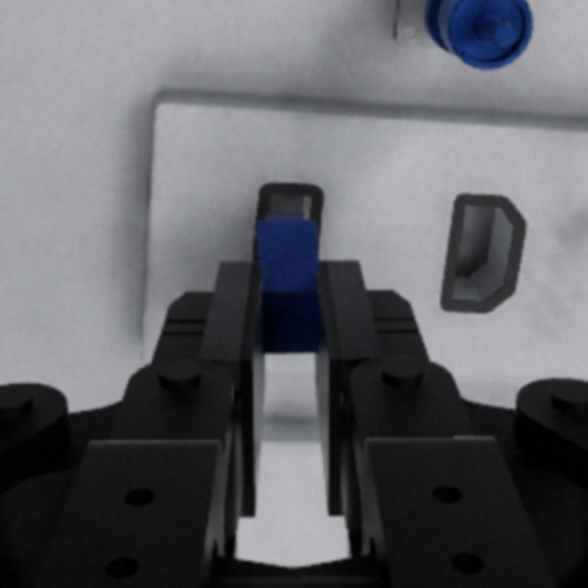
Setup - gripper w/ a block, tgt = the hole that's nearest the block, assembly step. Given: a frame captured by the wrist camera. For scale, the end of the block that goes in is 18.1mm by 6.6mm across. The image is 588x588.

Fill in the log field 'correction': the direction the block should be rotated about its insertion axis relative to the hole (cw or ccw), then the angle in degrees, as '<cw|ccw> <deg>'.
cw 6

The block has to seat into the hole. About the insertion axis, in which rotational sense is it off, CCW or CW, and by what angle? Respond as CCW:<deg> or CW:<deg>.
CCW:6

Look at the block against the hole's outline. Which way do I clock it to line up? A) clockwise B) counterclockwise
A

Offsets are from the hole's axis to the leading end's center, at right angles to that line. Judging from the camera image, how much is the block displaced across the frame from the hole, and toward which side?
1 mm toward the left

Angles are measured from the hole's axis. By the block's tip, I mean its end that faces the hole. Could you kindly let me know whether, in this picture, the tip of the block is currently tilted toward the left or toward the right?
The tip is tilted toward the right.

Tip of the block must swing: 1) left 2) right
1

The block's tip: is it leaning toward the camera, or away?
away

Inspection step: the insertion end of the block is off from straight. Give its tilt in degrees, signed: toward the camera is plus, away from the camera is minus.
-4°

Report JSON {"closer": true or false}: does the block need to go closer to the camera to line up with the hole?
{"closer": false}
